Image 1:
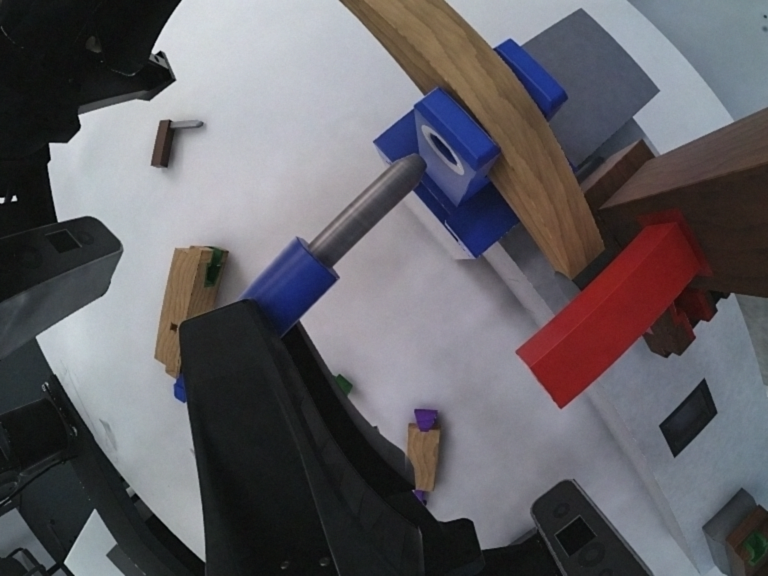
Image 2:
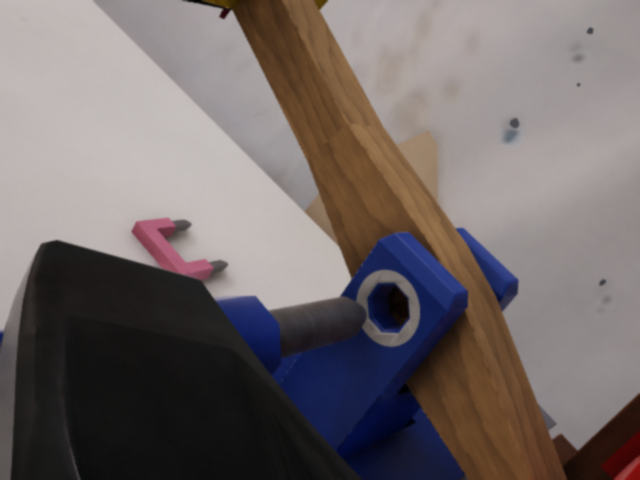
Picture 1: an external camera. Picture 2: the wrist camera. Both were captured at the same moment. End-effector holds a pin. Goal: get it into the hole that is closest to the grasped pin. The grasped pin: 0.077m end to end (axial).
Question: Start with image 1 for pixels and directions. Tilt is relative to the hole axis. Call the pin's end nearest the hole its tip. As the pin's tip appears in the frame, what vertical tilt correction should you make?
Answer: Tip tilted down
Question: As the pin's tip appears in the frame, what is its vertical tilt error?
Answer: Tip tilted up
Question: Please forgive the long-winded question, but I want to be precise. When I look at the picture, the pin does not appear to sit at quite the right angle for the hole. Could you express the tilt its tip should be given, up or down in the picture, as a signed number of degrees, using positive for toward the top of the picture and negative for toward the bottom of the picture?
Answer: -3°
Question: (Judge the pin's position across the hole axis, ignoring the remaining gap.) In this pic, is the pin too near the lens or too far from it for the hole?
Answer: Too far
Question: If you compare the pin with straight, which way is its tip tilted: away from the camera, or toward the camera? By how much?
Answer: Away from the camera, 7 degrees
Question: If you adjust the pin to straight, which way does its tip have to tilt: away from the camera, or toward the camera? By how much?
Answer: Toward the camera, 7 degrees
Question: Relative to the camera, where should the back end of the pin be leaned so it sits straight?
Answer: Away from the camera
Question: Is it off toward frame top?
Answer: Yes
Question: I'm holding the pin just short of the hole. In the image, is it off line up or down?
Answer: up
